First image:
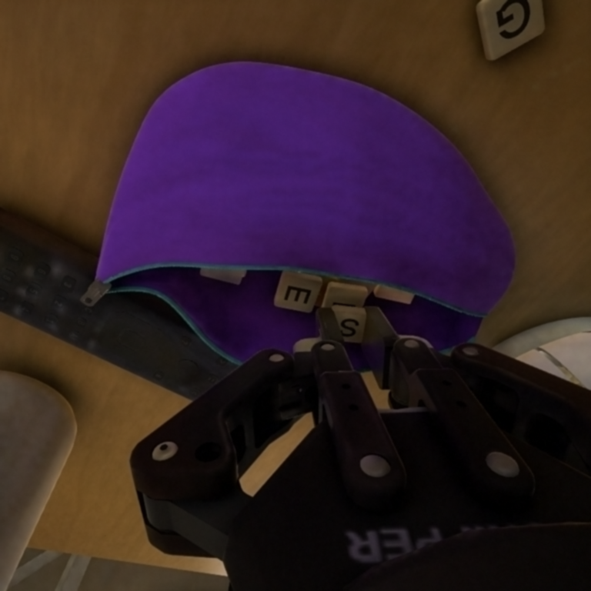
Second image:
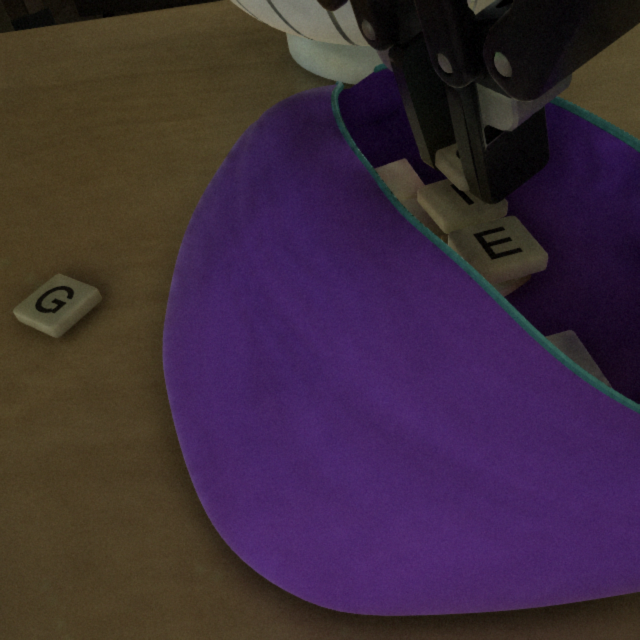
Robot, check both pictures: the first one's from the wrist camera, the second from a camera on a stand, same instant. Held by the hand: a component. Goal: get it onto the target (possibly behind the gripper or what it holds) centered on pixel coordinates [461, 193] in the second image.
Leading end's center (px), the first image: (347, 321)
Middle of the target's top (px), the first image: (344, 305)
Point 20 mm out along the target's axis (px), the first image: (351, 333)
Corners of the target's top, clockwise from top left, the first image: (329, 286), (369, 291), (357, 322), (320, 318)
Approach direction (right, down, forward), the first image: [-0.04, -0.58, 0.81]
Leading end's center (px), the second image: (475, 168)
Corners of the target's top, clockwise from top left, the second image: (415, 186), (475, 167), (511, 201), (446, 222)
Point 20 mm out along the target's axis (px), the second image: (463, 126)
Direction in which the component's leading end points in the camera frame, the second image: [0.08, 0.73, 0.68]
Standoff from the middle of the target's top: 5.3 mm
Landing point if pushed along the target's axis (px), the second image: (475, 184)
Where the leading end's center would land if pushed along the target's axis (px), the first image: (345, 314)
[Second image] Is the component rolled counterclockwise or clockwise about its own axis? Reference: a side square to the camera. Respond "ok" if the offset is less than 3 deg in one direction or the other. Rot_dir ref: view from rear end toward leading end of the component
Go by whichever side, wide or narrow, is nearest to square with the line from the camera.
Counterclockwise
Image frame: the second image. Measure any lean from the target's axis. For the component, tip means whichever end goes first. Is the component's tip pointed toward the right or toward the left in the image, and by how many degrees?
Toward the left, 3°
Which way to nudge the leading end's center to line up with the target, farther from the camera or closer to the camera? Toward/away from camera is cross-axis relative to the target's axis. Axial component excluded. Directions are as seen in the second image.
Closer
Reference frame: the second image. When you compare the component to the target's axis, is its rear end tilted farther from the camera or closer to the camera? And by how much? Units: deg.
Farther, 2 deg
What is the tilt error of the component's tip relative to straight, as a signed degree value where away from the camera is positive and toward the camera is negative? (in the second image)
-2°
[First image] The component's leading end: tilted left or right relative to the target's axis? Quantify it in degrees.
Right, 1 deg
